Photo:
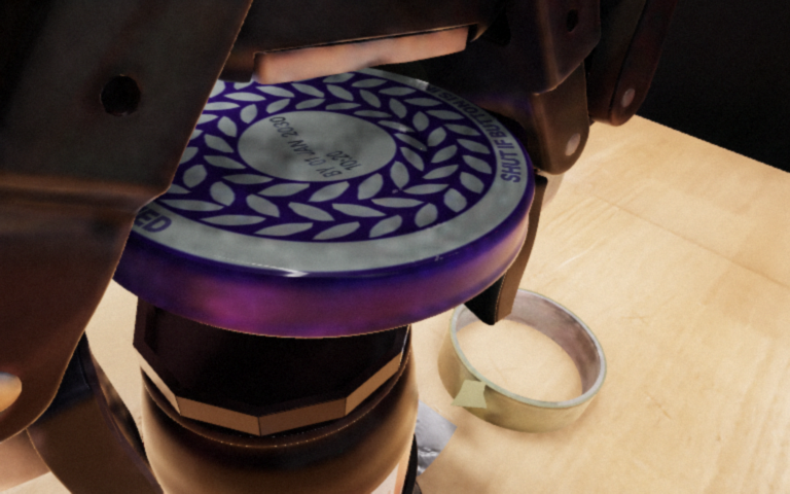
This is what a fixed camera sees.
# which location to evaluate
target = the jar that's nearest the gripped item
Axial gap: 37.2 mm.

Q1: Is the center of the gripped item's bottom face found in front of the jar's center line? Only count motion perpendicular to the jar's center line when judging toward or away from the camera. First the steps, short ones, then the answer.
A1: Leading end at (318, 178), jar at (280, 294)
Gap along the axis ≈ 37.2 mm
Pushed straight on, it lands at (318, 332)
Its miss has a component of 40.0 px toward the viewer
Scale that way ≈ 3.39 px/mm
Offset = 40.0 / 3.39 = 11.8 mm
Answer: Yes
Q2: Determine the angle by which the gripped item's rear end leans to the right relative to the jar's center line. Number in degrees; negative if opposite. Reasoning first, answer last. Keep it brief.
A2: Leading end at (318, 178)
10 mm back along its center line: (319, 119)
If it were straight, that would be at (318, 119)
The difference has a component of 0.5 px to the right
At about 6.85 px/mm, that's 0.5 / 6.85 = 0.1 mm
Its rear end leans asin(0.1 / 10) = 1° that way, so its leading end points to the left
Answer: 1
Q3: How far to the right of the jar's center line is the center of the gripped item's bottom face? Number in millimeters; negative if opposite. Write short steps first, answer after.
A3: Leading end at (318, 178), jar at (280, 294)
Gap along the axis ≈ 37.2 mm
Pushed straight on, it lands at (318, 332)
Its miss has a component of 36.2 px to the right
Scale that way ≈ 4.71 px/mm
Offset = 36.2 / 4.71 = 7.7 mm
Answer: 7.7
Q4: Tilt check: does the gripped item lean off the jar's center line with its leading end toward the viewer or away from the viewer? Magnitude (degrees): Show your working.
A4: Leading end at (318, 178)
10 mm back along its center line: (319, 119)
If it were straight, that would be at (318, 119)
The difference has a component of 0.0 px away from the viewer
At about 2.94 px/mm, that's 0.0 / 2.94 = 0.0 mm
Its rear end leans asin(0.0 / 10) = 0° that way
Answer: 0°
